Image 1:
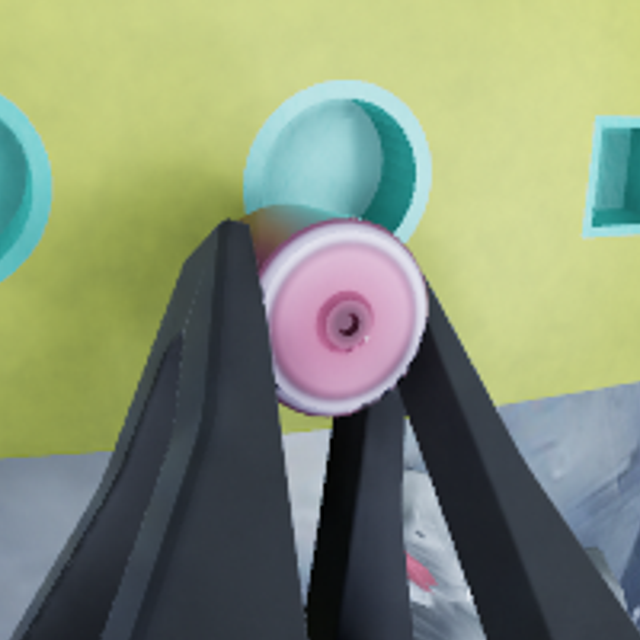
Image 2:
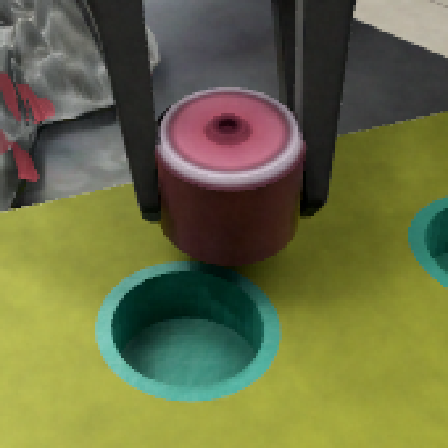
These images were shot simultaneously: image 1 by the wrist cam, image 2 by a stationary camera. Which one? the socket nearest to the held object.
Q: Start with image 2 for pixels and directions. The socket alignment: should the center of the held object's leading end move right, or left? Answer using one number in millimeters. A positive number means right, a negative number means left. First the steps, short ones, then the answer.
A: Leading end at [227, 210], socket at [186, 324]
Gap along the axis ≈ 11.9 mm
Pushed straight in, it lands at [227, 258]
Its miss has a component of 44.2 px right
Scale that way ≈ 5.54 px/mm
Offset = 44.2 / 5.54 = 8.0 mm
Answer: -8.0
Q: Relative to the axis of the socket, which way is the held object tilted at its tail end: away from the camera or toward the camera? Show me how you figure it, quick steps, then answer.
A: Leading end at [227, 210]
20 mm back along its center line: [227, 129]
If it were straight, that would be at [225, 120]
The difference has a component of 8.7 px toward the camera
At about 3.31 px/mm, that's 8.7 / 3.31 = 2.6 mm
Its tail end leans asin(2.6 / 20) = 7° that way, so its leading end points away from the camera
Answer: Toward
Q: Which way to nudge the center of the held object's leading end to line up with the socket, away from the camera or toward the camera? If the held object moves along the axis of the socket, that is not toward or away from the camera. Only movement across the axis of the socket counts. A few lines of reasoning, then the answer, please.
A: Image 2: leading end at [227, 210], socket at [186, 324]
Image 1: leading end at [284, 292], socket at [341, 182]
Let g be the gap along the axis, d the offset away from image 2's camera, and s the offset to the right in image 2
s ≈ 8.0 mm
In image 2 it looks 20.2 mm out along the axis: 0.67 g + 0.74 d - 0.03 s = 20.2
In image 1 it looks 17.6 mm across the axis (down is positive): 0.99 d + 0.12 s = 17.6
Solving: g = 11.9 mm, d = 16.8 mm
Answer: Toward
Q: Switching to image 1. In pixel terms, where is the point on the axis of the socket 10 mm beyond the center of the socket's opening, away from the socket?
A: [368, 196]
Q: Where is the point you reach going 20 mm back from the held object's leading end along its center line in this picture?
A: [345, 322]
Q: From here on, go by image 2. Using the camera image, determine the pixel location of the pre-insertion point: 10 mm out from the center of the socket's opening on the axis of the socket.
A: [183, 283]
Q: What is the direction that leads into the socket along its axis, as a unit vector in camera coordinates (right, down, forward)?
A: [0.14, 0.83, 0.53]
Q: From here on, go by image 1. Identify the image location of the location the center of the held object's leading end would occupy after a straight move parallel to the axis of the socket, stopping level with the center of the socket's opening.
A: [258, 268]
